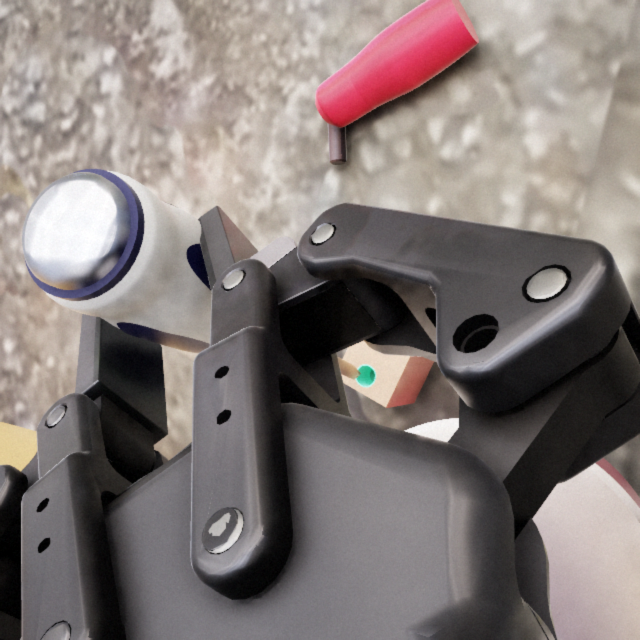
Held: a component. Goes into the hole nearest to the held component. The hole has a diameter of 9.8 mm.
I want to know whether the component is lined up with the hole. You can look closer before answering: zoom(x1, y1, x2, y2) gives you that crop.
zoom(310, 330, 410, 430)
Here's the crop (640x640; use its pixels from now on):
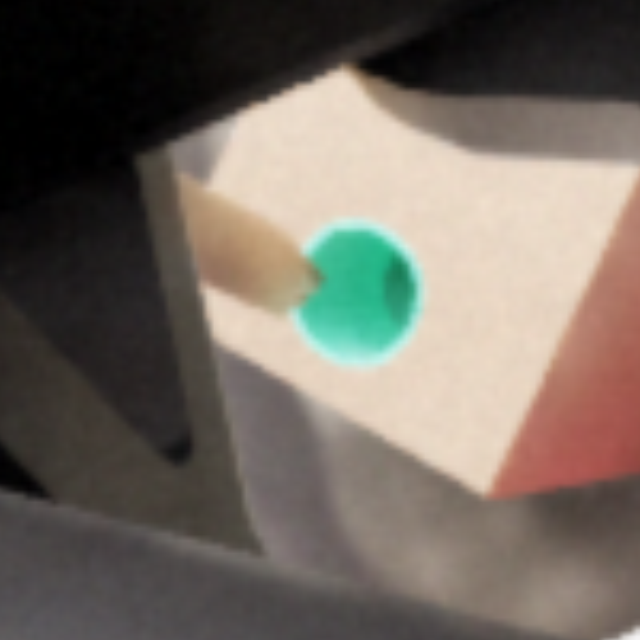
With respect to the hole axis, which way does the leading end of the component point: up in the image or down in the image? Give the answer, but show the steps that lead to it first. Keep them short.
Leading end at (308, 289)
20 mm back along its center line: (232, 250)
If it were straight, that would be at (195, 295)
The difference has a component of 43.3 px up in the image
At about 14.17 px/mm, that's 43.3 / 14.17 = 3.1 mm
Its back end leans asin(3.1 / 20) = 9° that way, so its leading end points down in the image
Final answer: down
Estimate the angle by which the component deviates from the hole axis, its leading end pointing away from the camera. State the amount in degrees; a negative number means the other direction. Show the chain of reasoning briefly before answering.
Leading end at (308, 289)
20 mm back along its center line: (232, 250)
If it were straight, that would be at (195, 295)
The difference has a component of 37.2 px closer to the camera
At about 12.83 px/mm, that's 37.2 / 12.83 = 2.9 mm
Its back end leans asin(2.9 / 20) = 8° that way, so its leading end points farther from the camera
Final answer: 8
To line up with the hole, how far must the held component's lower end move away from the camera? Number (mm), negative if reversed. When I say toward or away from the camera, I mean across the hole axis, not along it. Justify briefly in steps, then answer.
Leading end at (308, 289), hole at (356, 293)
Gap along the axis ≈ 7.0 mm
Pushed straight in, it lands at (345, 286)
Its miss has a component of 10.3 px farther from the camera
Scale that way ≈ 12.09 px/mm
Offset = 10.3 / 12.09 = 0.9 mm
Final answer: -0.9
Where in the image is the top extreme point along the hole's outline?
(351, 227)
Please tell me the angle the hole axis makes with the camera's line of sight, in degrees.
23°
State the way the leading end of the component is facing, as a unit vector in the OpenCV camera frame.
[0.32, 0.21, 0.92]
